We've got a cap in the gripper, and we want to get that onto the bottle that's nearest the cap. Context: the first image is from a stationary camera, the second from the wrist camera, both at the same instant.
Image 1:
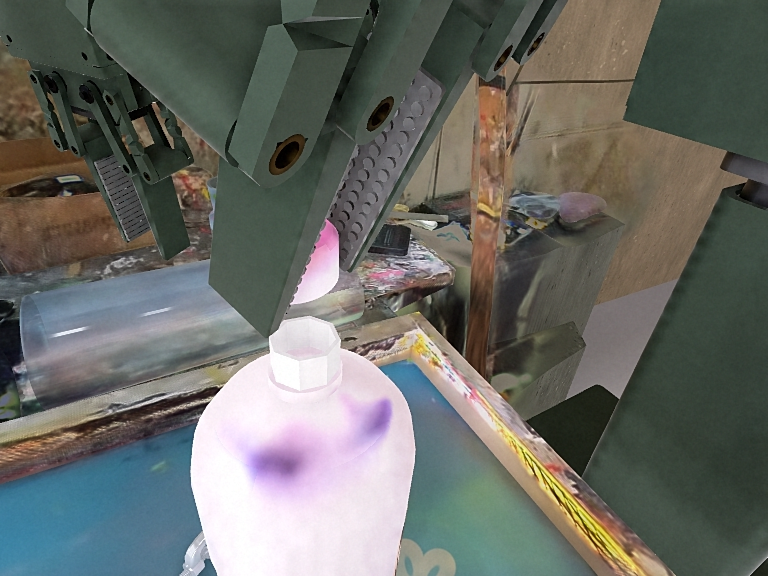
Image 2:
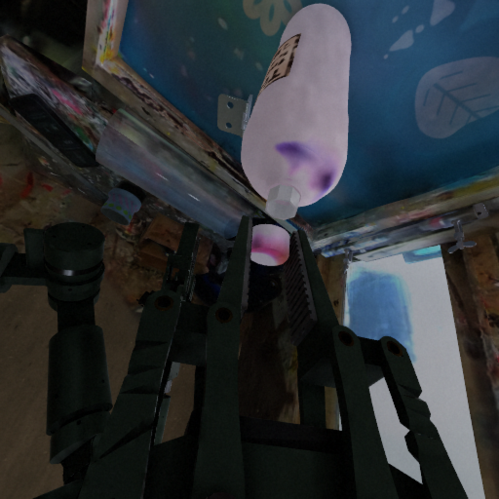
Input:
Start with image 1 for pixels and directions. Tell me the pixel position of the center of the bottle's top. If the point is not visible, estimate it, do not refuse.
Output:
[304, 336]
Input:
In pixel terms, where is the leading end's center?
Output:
[293, 275]
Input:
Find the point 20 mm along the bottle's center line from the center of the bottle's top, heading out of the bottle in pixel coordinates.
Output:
[303, 283]
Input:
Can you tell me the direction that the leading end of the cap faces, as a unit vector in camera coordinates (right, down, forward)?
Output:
[-0.05, 0.78, 0.63]
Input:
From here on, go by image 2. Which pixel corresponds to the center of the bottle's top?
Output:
[280, 209]
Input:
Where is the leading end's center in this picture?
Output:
[269, 236]
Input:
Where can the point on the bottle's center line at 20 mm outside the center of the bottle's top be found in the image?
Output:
[275, 233]
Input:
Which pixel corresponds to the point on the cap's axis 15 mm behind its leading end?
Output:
[266, 256]
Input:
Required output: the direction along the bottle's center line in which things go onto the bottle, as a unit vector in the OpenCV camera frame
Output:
[0.24, -0.85, 0.46]
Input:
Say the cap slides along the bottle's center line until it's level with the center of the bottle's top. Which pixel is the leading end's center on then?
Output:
[274, 213]
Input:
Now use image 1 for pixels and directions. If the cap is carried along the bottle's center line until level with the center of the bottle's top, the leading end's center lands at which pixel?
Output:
[295, 325]
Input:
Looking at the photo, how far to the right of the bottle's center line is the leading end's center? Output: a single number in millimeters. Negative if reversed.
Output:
-2.9
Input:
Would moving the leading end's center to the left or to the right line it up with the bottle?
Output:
Right
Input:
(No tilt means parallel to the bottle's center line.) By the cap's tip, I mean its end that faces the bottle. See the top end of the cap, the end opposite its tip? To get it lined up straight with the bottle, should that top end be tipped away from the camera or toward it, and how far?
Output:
Away from the camera, 5 degrees.
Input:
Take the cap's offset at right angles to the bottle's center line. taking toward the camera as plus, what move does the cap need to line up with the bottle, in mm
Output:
+5.9 mm
